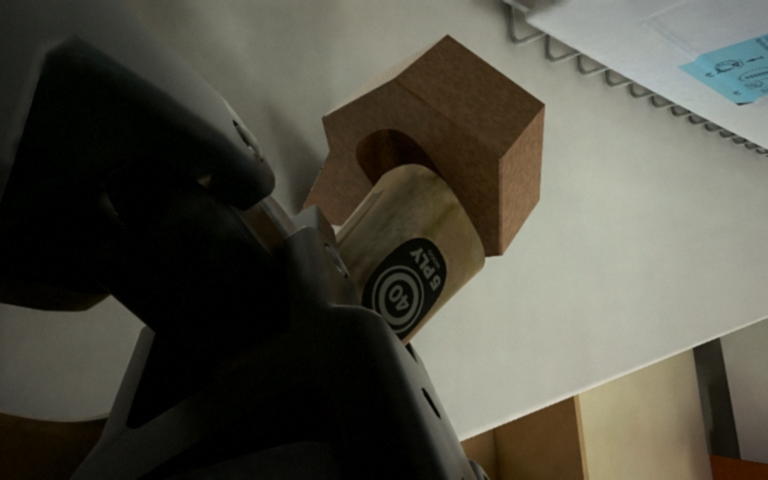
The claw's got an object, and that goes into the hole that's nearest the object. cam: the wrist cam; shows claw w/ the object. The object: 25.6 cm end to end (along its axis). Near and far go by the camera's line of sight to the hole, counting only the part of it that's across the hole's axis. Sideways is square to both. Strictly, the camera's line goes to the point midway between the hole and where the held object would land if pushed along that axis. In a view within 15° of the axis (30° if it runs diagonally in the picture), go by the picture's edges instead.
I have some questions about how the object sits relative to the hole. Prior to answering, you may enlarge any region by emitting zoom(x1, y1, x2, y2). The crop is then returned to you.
zoom(250, 20, 650, 420)
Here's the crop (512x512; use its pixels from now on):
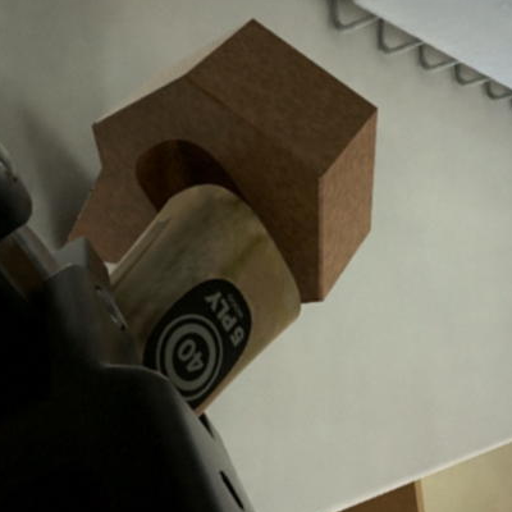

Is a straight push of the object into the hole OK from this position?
No. Swing the object's back end 3.3° right, pivoting on its leading end. Shift the object 11 mm left and 7 mm to the far side. Then push it straight in.

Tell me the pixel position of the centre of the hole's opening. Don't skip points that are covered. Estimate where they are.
(203, 213)

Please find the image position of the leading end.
(237, 256)

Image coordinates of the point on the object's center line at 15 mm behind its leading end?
(195, 300)

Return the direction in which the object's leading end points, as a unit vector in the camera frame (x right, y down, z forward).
[0.58, -0.56, 0.59]

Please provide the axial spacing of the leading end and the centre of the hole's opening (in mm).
9 mm

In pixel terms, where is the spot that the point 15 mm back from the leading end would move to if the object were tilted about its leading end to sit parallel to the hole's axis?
(197, 304)

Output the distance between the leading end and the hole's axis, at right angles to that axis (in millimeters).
13 mm
